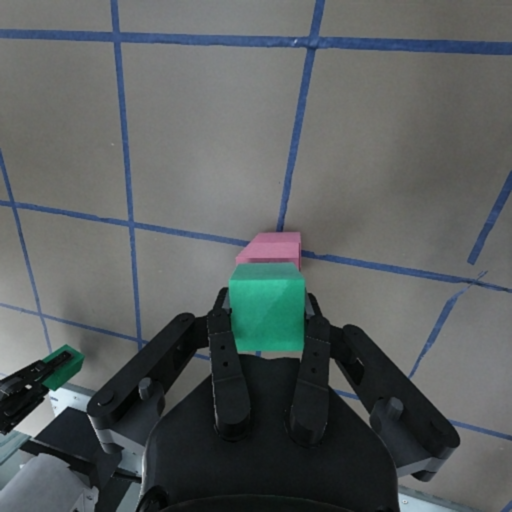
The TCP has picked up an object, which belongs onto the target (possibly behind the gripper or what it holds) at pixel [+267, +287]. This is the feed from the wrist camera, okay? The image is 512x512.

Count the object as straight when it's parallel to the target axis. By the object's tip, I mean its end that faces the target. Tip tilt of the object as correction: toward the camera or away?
As correction, the tip should be tilted 9° toward the camera.
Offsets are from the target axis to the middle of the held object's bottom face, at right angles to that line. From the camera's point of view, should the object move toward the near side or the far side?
Toward the far side.
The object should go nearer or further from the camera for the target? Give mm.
Further, 2.9 mm.
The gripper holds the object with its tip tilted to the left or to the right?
The tip is tilted to the left.
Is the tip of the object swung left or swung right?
It's swung left.
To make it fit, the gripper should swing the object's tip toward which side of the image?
Right
